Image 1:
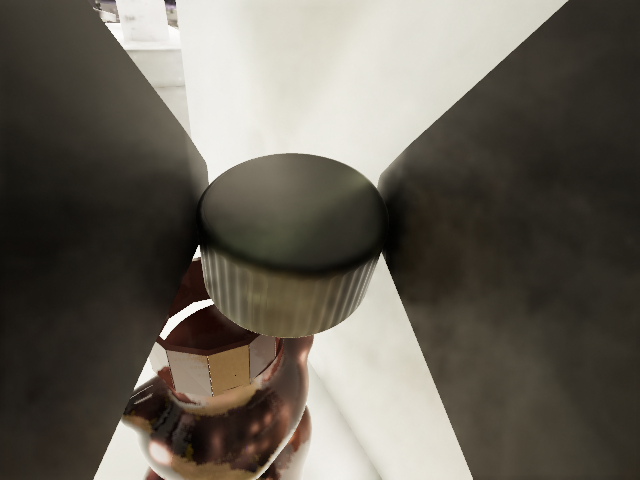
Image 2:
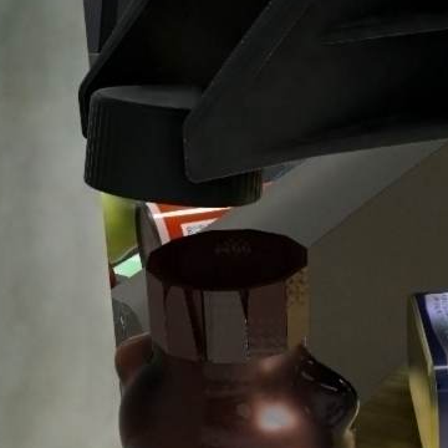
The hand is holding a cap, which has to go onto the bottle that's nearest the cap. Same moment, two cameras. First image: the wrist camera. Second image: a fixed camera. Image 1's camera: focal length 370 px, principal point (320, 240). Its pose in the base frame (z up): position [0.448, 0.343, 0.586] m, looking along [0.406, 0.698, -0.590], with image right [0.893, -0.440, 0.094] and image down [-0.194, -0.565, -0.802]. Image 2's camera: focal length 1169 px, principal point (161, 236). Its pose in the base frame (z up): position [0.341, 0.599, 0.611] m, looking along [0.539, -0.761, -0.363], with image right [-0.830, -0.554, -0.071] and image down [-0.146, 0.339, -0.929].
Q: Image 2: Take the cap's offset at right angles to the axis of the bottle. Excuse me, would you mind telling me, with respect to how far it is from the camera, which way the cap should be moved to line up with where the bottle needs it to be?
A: Nearer the camera

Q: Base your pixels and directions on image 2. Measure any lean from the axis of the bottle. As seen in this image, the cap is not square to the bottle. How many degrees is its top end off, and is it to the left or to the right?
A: 9 degrees, to the right

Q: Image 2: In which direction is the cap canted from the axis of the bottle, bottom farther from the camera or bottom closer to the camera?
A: closer

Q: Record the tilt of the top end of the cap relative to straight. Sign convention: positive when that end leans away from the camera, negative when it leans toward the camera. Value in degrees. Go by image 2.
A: 6°

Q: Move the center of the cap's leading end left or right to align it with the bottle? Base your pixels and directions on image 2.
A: right

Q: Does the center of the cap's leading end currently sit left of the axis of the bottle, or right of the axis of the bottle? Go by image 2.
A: left

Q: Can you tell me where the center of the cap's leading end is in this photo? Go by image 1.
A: (289, 264)

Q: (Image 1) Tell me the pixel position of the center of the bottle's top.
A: (213, 297)

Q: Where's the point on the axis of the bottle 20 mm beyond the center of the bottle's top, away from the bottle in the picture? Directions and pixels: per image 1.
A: (205, 230)

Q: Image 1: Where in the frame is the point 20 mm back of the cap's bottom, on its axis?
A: (294, 200)

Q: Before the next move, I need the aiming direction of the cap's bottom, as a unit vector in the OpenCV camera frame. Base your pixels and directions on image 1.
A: [-0.11, 0.67, 0.73]

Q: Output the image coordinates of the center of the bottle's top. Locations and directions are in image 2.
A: (227, 258)

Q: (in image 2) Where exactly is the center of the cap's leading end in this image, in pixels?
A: (171, 189)

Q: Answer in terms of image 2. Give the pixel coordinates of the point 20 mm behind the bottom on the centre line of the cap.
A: (179, 97)

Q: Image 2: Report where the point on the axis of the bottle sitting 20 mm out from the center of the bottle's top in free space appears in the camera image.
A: (222, 166)

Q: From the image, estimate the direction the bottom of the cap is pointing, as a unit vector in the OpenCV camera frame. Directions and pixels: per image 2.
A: [-0.09, 0.96, 0.26]

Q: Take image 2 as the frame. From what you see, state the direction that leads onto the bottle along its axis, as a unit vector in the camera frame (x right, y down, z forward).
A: [0.07, 0.93, 0.36]

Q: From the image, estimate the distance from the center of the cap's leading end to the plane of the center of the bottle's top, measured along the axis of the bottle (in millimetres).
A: 11 mm

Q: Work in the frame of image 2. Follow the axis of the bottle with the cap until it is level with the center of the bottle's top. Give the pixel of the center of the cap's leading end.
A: (174, 236)

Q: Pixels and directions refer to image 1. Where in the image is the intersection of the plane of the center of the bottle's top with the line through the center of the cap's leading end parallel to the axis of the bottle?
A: (287, 296)
